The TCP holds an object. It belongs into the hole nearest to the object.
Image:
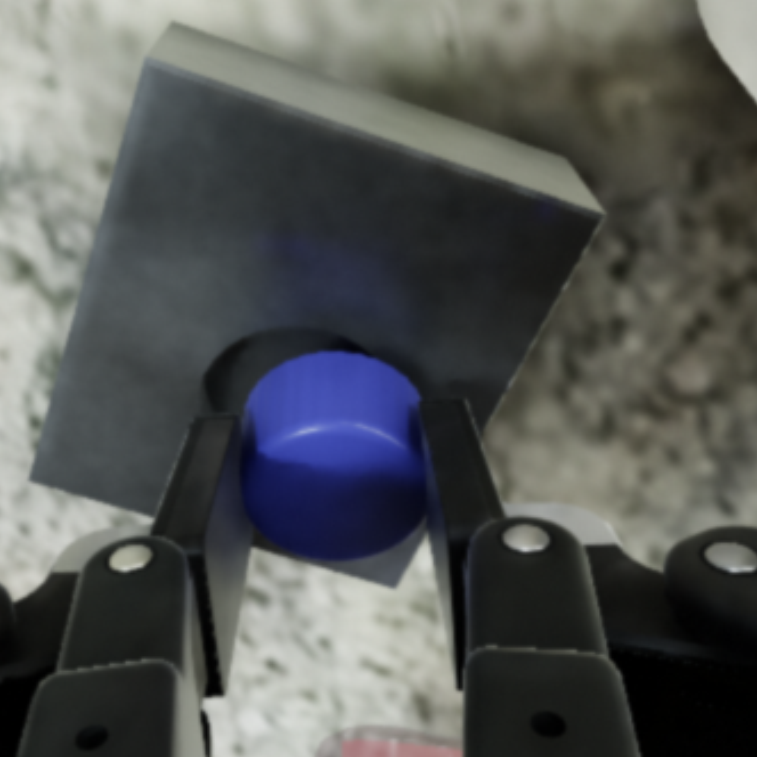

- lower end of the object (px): [334, 424]
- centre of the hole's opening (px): [296, 412]
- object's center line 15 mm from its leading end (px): [335, 491]
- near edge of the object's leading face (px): [336, 351]
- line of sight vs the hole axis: 37 degrees
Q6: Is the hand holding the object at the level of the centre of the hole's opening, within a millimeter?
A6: no
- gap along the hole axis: 7 mm
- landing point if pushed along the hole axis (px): [333, 399]
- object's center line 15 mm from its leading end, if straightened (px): [335, 485]
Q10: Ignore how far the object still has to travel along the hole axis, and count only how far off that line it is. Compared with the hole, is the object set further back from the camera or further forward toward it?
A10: Further forward
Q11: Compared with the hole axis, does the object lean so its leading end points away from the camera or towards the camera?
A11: towards
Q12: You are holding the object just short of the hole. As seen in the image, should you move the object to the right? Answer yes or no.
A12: No
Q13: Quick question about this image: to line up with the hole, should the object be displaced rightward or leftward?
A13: It should be displaced leftward.
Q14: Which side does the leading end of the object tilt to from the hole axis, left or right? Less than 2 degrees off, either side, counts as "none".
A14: none
